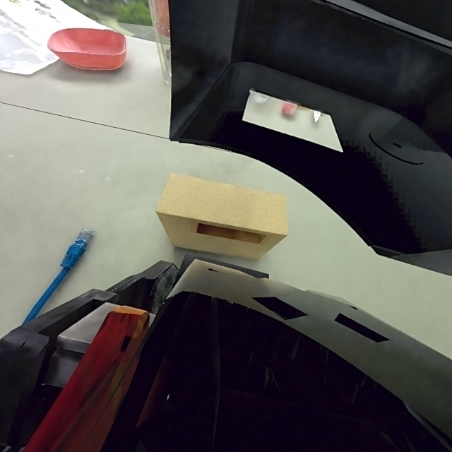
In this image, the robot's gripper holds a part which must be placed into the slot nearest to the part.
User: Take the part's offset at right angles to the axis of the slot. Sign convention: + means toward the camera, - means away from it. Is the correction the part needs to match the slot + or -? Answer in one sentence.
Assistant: The correction is -.

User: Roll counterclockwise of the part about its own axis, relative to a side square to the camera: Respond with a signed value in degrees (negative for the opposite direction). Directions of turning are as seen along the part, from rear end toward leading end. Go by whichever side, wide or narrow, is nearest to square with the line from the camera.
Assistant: -6.8

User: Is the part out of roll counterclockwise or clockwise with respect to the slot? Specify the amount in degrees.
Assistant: clockwise, 2.1°

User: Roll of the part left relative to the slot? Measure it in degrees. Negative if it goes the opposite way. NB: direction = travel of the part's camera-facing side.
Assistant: -2.1

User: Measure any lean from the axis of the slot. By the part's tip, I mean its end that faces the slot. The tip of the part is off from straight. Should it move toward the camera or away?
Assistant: toward

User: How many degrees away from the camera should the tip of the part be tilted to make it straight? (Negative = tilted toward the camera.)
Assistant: -4.5°

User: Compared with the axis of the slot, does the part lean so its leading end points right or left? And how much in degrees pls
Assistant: right, 4.3°

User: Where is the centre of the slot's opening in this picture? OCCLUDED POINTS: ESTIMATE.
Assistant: (229, 233)

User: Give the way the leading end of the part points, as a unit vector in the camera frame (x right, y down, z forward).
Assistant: [0.20, -0.82, 0.54]

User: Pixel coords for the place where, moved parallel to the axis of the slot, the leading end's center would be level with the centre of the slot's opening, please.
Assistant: (230, 228)

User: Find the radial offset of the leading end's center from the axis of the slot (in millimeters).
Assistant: 9.3 mm
